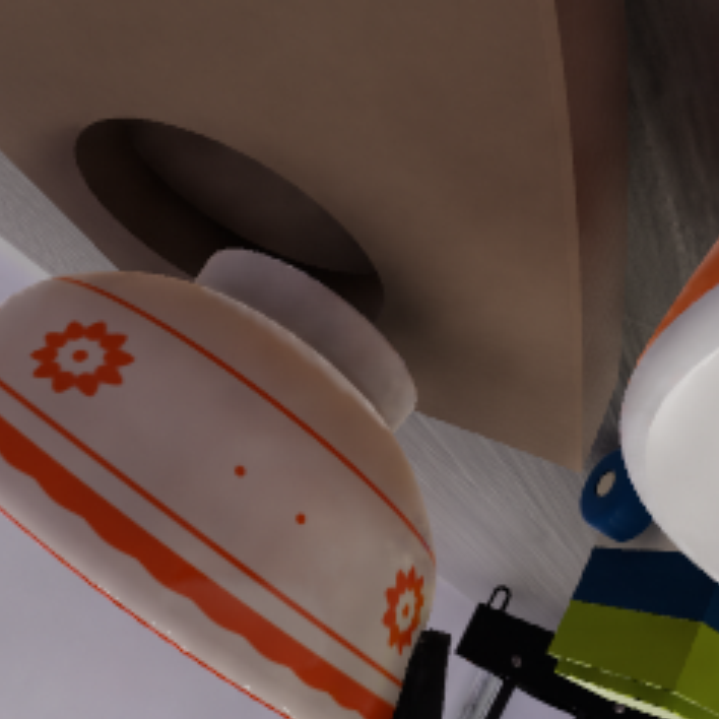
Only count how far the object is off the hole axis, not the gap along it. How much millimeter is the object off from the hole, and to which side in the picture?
25.4 mm to the right
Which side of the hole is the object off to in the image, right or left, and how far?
Right, 25.4 mm
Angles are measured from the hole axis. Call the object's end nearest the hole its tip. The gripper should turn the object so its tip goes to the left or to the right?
So the tip goes to the left.
